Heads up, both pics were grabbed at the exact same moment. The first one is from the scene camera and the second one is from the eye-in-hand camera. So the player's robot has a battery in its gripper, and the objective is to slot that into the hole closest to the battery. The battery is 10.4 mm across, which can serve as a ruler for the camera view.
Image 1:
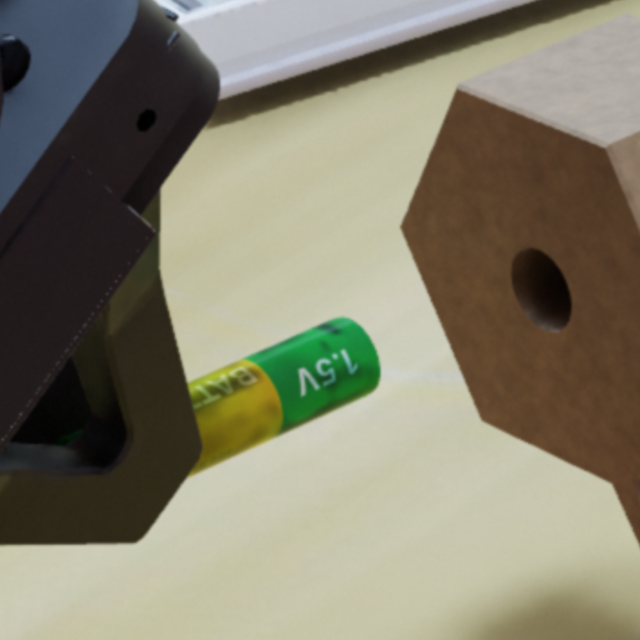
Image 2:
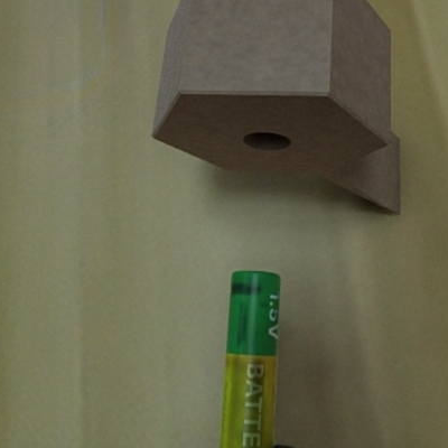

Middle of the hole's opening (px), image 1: [541, 289]
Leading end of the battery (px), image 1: [355, 354]
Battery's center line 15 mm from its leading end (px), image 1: [261, 396]
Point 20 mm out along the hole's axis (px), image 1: [421, 344]
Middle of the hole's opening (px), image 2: [266, 141]
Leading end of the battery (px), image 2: [256, 273]
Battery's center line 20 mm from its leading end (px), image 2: [250, 375]
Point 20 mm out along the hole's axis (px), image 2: [260, 225]
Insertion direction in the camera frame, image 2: [0.08, -0.96, 0.28]
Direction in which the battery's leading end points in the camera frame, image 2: [0.05, -0.95, 0.30]
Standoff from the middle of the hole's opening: 31 mm
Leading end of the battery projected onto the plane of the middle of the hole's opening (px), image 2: [266, 137]
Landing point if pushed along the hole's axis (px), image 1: [541, 270]

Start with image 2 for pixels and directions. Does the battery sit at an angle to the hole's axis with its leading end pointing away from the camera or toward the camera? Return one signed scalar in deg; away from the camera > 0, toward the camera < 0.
+1

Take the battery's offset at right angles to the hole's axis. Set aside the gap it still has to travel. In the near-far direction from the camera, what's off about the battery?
It's too near the camera.

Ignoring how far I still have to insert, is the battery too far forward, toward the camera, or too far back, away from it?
It's too far forward.

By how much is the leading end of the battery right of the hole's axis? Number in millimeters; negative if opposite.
0
